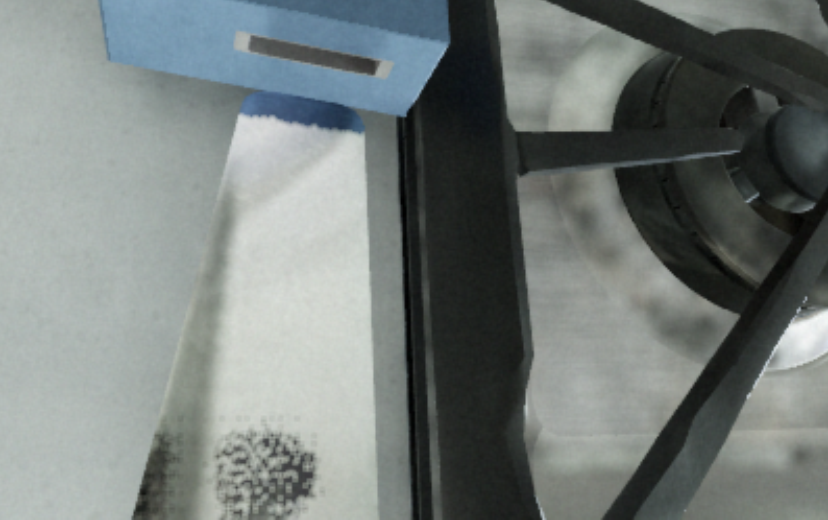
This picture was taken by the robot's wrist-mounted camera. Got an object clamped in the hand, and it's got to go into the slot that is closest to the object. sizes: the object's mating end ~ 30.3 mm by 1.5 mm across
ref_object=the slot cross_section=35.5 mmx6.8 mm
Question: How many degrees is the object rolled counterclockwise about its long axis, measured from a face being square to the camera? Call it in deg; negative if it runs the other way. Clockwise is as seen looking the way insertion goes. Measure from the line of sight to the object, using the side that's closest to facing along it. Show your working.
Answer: Across its leading end, its midline runs from (257, 90) to (351, 107)
Square to the camera, that would run from (257, 93) to (352, 104)
So it's rolled about 5° clockwise
Answer: -5
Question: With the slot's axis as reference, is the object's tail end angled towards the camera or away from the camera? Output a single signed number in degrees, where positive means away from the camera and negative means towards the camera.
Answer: -16
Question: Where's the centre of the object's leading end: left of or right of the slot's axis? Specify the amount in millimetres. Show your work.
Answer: Leading end at (305, 99), slot at (313, 56)
Gap along the axis ≈ 14.5 mm
Pushed straight in, it lands at (310, 55)
Its miss has a component of 3.5 px left
Scale that way ≈ 3.74 px/mm
Offset = 3.5 / 3.74 = 0.9 mm
Answer: left, 0.9 mm
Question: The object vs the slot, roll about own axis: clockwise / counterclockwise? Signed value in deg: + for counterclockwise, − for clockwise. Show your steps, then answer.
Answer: Across its leading end, its midline runs from (257, 90) to (351, 107)
Matched to the slot, that would run from (257, 89) to (351, 108)
So it's rolled about 1° counterclockwise
Answer: 1
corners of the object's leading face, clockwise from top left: (257, 88), (352, 106), (351, 109), (257, 92)
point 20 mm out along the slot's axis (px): (306, 118)
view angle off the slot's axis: 50 deg
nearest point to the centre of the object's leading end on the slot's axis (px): (308, 100)
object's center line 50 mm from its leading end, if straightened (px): (280, 299)
